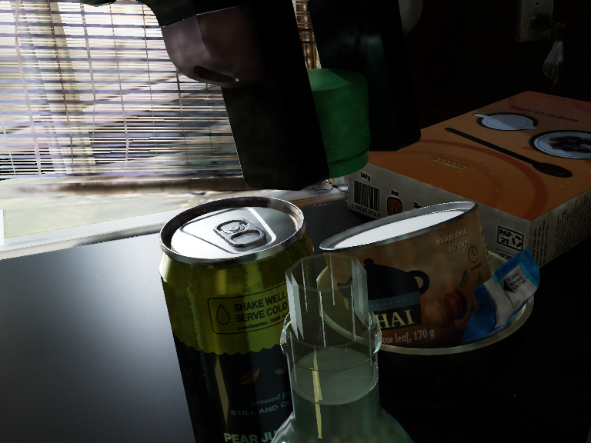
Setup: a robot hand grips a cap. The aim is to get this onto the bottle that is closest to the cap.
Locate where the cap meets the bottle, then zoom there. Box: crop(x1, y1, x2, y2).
crop(190, 10, 500, 320)
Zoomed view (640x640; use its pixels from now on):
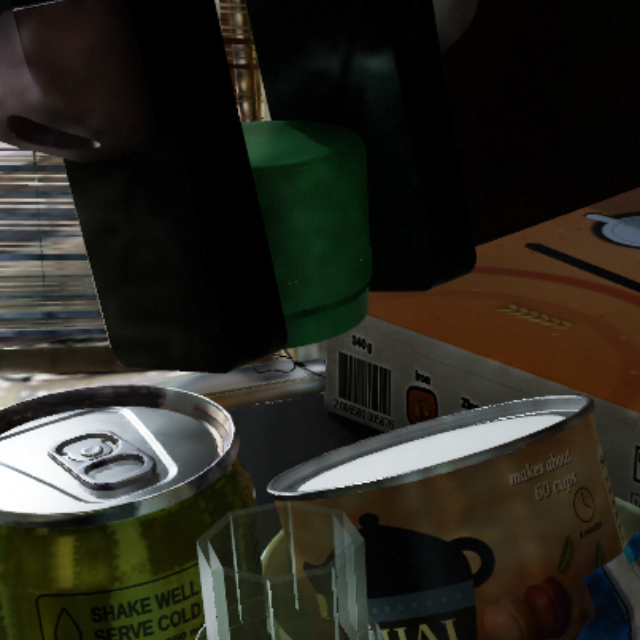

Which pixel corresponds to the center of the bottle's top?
(279,539)

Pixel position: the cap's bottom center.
(263,312)

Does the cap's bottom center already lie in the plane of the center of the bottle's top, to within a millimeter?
No

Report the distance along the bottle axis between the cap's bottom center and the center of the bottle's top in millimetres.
26.9 mm

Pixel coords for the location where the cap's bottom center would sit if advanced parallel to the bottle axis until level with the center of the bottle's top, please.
(279,516)

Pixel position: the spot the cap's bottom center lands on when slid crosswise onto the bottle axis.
(262,330)

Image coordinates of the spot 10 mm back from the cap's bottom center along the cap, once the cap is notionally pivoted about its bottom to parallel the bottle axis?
(256,228)

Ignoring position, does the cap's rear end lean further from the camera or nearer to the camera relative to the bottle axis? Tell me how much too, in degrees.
1 degree nearer

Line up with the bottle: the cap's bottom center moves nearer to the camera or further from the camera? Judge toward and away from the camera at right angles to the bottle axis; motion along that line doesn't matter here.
Nearer

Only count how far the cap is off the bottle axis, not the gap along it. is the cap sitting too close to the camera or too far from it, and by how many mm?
too far from the camera, 6.0 mm
